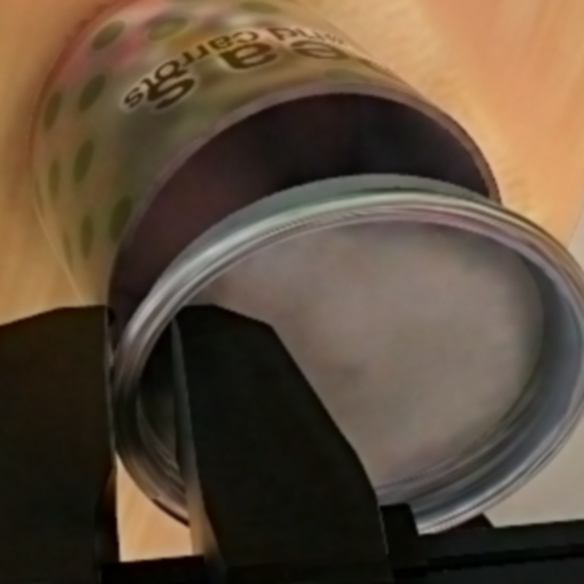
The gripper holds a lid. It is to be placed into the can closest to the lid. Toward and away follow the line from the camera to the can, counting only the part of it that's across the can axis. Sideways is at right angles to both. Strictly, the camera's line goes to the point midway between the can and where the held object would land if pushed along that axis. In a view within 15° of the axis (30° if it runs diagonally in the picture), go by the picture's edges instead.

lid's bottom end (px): (349, 351)
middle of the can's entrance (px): (315, 289)
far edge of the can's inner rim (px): (411, 408)
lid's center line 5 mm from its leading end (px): (355, 377)
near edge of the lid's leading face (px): (229, 213)
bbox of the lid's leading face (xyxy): [130, 174, 560, 494]
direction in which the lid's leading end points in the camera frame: [-0.16, -0.72, 0.68]
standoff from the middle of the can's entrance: 21 mm
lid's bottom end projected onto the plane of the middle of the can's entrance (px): (294, 283)
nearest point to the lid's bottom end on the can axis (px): (371, 358)
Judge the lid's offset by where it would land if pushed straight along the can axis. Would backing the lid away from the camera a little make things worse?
No
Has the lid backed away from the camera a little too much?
No
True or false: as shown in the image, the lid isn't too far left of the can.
False
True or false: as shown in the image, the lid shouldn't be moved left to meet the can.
True
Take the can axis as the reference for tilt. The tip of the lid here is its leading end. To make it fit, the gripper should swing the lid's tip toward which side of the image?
Left
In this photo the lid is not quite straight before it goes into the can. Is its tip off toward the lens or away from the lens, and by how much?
Toward the lens, 4°
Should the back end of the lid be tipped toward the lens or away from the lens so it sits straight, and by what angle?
Toward the lens, 4°
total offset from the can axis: 4 mm
